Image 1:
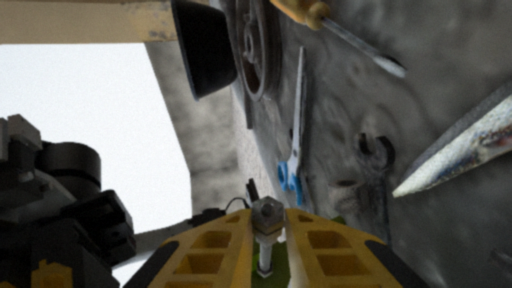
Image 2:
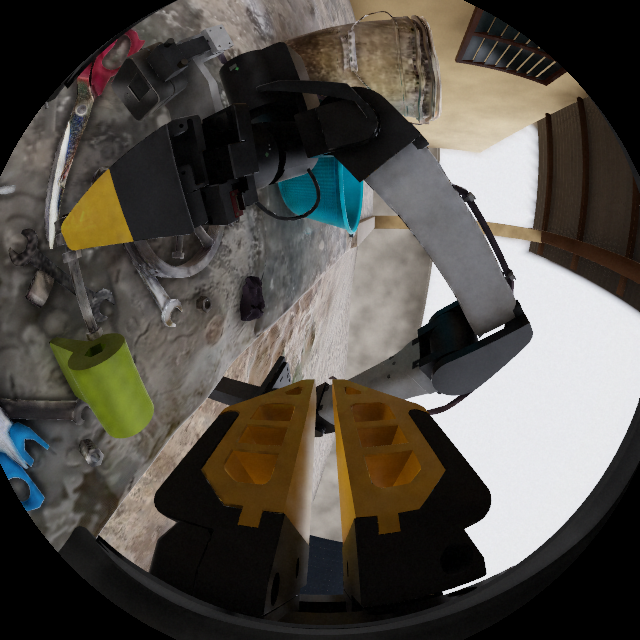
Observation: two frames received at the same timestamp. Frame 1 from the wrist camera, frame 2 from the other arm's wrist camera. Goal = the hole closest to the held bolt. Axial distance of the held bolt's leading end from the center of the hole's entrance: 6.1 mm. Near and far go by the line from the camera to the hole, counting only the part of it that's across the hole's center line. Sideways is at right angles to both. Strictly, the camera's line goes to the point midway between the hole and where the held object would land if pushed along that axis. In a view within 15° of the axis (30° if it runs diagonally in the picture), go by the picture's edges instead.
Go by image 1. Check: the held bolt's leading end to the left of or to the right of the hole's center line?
right
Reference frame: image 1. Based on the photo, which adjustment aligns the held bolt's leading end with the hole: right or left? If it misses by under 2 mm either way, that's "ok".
left
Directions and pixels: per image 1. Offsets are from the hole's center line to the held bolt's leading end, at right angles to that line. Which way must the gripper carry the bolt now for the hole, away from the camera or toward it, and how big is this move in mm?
Away from the camera, 3 mm.
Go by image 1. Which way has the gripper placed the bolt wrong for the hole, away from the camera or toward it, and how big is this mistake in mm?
Toward the camera, 3 mm.
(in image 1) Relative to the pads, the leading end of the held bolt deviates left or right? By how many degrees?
3° left
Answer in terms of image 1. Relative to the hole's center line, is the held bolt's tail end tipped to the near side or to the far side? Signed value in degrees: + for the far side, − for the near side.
+1
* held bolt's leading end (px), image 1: (264, 267)
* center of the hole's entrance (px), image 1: (260, 265)
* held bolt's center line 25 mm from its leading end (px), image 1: (265, 251)
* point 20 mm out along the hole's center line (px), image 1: (260, 253)
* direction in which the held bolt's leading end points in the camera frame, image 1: [0.01, 0.74, 0.68]
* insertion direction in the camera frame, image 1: [0.01, 0.72, 0.69]
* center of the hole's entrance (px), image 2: (95, 349)
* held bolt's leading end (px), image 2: (95, 336)
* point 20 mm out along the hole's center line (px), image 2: (83, 317)
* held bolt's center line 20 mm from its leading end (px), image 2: (84, 303)
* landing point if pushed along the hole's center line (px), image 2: (99, 345)
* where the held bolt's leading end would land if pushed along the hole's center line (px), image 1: (264, 271)
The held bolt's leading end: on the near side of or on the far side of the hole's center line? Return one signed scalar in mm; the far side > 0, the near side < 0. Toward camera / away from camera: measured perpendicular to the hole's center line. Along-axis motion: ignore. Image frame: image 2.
+3
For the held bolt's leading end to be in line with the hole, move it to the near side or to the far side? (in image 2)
near side
